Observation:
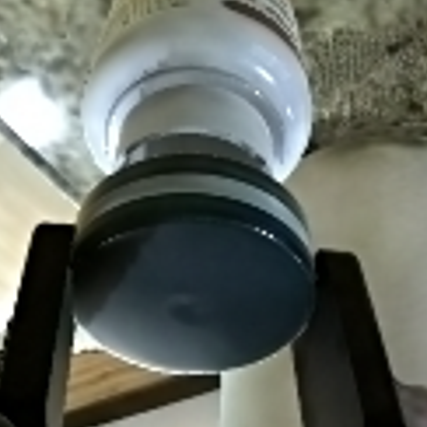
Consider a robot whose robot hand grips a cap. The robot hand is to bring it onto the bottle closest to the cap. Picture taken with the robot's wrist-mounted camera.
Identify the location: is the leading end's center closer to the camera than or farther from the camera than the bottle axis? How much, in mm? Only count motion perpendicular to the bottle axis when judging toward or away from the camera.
1.6 mm closer
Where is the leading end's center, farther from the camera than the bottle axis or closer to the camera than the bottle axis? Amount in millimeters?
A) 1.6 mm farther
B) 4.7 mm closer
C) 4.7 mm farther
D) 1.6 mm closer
D
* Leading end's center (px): (191, 246)
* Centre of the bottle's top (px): (191, 195)
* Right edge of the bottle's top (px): (275, 200)
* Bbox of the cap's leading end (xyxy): [74, 151, 309, 319]
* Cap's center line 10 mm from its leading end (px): (189, 291)
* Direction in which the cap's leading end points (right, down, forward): [0.03, -0.65, 0.76]
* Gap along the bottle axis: 14.6 mm
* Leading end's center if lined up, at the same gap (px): (188, 252)
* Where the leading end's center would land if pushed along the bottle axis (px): (194, 189)
